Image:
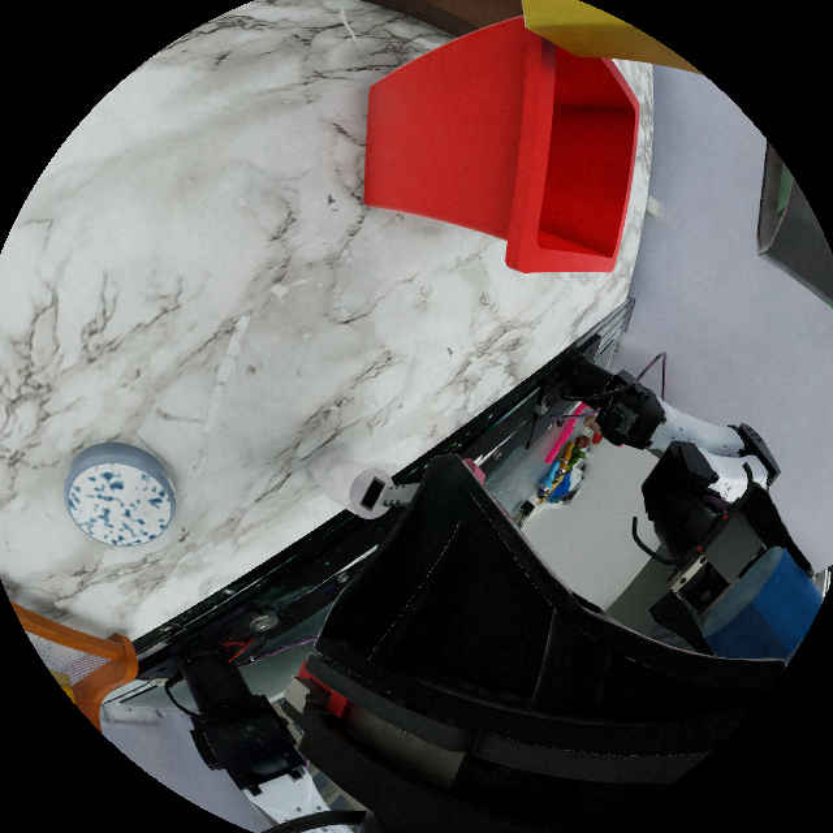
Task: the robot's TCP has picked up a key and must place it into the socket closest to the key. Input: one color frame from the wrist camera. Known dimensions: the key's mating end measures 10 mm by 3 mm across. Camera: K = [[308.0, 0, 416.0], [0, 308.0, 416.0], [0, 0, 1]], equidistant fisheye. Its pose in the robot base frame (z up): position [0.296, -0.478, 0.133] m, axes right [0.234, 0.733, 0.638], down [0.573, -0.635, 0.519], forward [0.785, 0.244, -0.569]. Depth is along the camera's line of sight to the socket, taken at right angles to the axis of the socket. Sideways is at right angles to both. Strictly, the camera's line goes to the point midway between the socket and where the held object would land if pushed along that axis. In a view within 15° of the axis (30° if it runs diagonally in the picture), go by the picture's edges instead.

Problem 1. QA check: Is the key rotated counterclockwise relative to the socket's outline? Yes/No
No
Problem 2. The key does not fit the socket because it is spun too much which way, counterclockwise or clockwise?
clockwise
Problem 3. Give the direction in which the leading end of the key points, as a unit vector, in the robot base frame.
[0.44, -0.55, -0.71]
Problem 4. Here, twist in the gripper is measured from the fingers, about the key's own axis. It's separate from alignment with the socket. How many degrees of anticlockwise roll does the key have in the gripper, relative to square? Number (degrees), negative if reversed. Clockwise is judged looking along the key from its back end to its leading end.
-1
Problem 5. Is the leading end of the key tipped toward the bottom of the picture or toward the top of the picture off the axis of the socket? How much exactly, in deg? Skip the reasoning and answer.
Down, 17 degrees
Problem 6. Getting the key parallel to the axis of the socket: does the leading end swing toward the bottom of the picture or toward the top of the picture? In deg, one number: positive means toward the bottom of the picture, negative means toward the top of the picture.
-17
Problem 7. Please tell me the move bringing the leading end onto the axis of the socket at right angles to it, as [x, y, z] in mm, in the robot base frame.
[2.6, 0.7, 1.3]
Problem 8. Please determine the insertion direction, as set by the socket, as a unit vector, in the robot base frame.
[0.49, -0.26, -0.83]
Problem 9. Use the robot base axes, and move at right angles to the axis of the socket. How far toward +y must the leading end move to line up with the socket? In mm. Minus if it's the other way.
0.7
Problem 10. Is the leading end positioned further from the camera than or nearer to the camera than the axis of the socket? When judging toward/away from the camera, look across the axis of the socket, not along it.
Nearer
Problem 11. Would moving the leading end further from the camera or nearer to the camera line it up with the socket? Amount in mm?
Further, 3.0 mm
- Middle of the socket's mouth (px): [372, 494]
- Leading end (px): [382, 497]
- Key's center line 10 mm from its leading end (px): [397, 495]
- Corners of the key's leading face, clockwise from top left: [384, 487], [387, 490], [380, 506], [377, 504]
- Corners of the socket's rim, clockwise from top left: [374, 479], [384, 485], [371, 508], [361, 503]
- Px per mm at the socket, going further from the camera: 1.6
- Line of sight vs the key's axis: 43 degrees
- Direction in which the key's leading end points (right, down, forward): [-0.75, 0.23, 0.62]
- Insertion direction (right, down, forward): [-0.60, 0.01, 0.80]
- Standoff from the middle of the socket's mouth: 14.2 mm
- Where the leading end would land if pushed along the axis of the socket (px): [368, 491]
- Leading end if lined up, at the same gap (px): [387, 499]
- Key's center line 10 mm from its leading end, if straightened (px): [394, 501]
